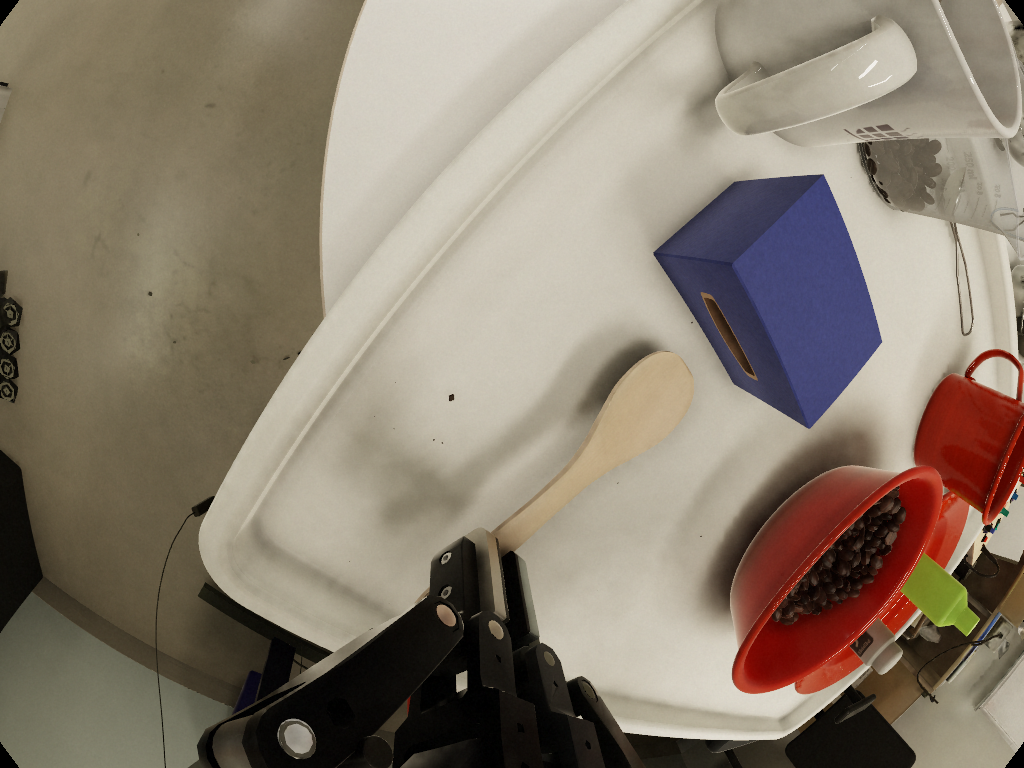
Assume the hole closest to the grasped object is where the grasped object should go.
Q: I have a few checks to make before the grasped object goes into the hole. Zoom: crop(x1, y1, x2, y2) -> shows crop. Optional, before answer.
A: crop(480, 130, 880, 530)
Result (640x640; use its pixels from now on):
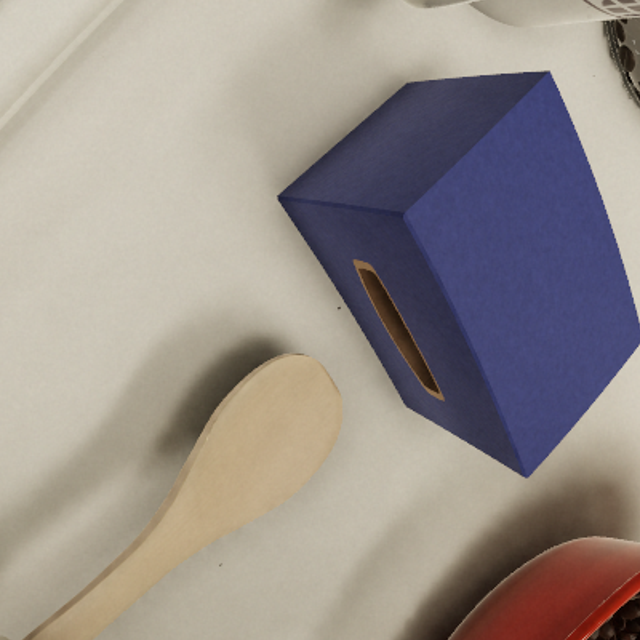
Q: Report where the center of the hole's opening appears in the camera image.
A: [398, 331]
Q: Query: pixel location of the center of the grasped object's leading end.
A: [329, 375]
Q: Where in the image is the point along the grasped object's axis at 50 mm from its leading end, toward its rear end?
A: [167, 540]
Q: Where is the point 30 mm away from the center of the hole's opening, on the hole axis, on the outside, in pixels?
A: [300, 423]
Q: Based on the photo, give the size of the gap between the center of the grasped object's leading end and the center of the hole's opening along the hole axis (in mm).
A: 18 mm
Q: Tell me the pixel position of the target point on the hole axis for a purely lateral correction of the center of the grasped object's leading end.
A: [342, 385]
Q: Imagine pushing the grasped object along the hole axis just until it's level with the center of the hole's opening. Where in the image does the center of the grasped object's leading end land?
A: [384, 323]
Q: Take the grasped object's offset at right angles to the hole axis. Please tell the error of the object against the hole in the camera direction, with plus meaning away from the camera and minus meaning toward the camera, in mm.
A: +3 mm
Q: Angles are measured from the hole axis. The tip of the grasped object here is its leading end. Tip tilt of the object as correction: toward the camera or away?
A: As correction, the tip should be tilted 6.2° toward the camera.
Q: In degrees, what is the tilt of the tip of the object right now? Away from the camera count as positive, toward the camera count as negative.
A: +6.2°
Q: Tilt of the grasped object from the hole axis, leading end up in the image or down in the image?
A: Up
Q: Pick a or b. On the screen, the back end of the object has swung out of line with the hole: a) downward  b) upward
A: a
